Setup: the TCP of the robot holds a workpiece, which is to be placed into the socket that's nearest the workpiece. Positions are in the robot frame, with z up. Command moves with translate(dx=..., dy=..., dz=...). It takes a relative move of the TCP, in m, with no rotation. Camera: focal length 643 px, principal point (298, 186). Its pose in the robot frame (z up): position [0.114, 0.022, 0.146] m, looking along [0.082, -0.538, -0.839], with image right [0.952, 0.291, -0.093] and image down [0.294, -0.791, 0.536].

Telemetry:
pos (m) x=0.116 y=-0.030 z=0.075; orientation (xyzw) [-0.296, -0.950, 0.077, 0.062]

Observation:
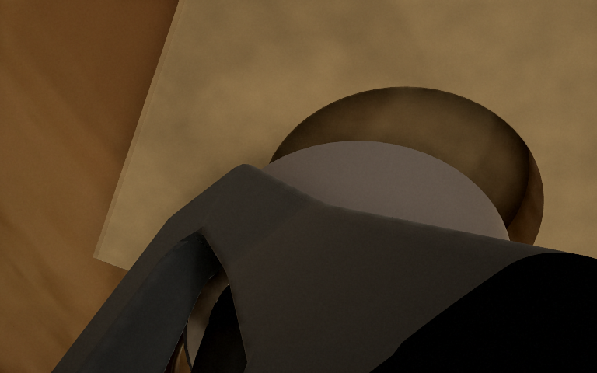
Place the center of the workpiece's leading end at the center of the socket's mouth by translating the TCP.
translate(dx=0.005, dy=0.004, dz=-0.011)
